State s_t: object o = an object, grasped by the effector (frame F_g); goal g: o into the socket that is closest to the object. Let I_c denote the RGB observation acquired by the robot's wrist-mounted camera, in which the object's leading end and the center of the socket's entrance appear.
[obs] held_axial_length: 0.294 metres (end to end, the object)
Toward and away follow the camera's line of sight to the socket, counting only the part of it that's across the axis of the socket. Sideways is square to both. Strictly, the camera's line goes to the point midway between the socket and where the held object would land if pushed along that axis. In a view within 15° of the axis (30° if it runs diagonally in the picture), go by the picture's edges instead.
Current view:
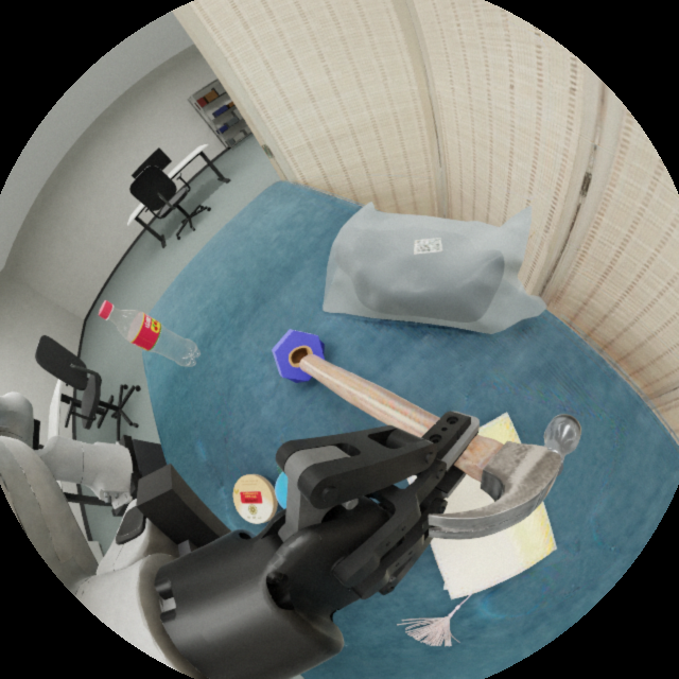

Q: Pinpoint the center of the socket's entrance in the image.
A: (300, 356)
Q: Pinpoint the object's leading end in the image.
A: (308, 362)
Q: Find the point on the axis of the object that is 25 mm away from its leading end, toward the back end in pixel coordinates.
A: (316, 367)
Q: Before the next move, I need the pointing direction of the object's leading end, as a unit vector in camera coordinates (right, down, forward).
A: [-0.47, -0.14, 0.87]
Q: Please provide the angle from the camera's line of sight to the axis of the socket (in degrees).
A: 23
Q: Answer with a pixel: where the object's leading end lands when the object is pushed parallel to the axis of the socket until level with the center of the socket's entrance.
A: (303, 359)
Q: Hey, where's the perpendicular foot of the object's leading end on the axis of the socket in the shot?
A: (305, 359)
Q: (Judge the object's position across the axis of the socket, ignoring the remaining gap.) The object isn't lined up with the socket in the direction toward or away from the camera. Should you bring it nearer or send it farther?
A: Nearer
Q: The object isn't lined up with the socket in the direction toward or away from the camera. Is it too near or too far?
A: Too far
